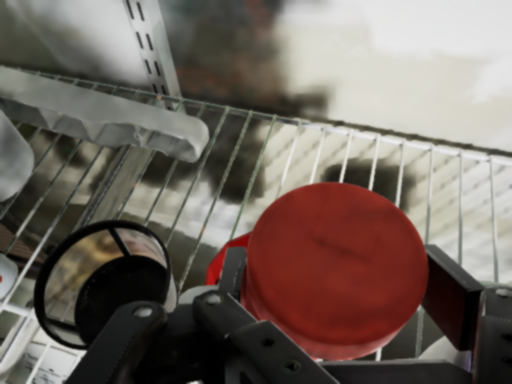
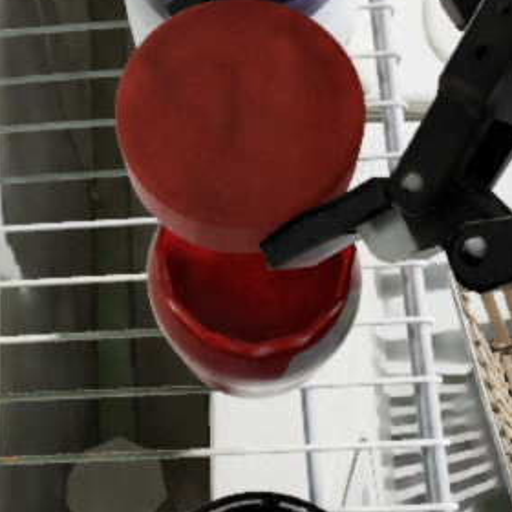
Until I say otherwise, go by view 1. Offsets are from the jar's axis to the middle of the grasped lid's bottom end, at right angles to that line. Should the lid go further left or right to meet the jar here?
left
